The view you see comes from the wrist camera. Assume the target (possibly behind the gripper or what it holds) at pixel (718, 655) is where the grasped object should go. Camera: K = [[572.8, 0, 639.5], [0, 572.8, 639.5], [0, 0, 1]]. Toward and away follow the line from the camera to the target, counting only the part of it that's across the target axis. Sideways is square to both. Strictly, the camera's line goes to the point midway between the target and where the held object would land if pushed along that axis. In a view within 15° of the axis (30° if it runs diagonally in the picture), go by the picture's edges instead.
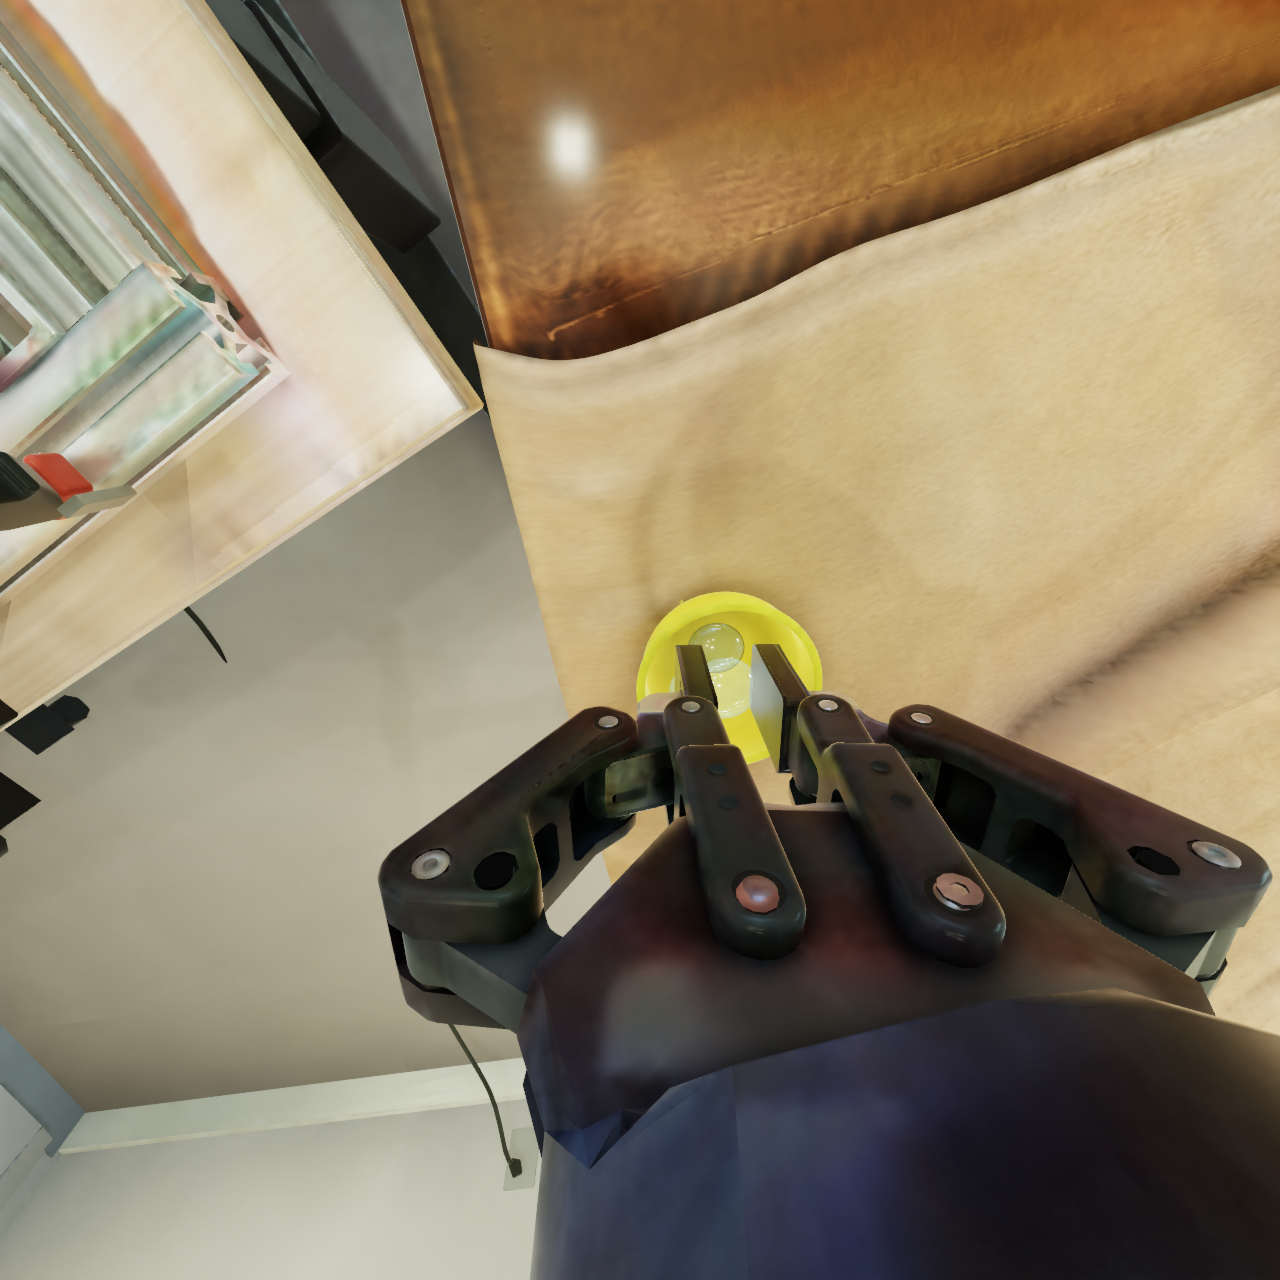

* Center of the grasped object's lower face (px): [723, 684]
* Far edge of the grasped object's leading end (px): [732, 710]
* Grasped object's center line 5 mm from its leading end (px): [725, 692]
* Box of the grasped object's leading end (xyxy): [691, 655, 755, 712]
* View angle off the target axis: 27°
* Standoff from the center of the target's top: 2.56 cm
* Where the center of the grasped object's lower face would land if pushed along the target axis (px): [711, 650]
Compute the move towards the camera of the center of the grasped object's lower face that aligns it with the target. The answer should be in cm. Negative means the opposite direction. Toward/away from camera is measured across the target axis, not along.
-0.28
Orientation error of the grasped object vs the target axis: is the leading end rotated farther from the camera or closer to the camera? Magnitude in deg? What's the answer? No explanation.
0°
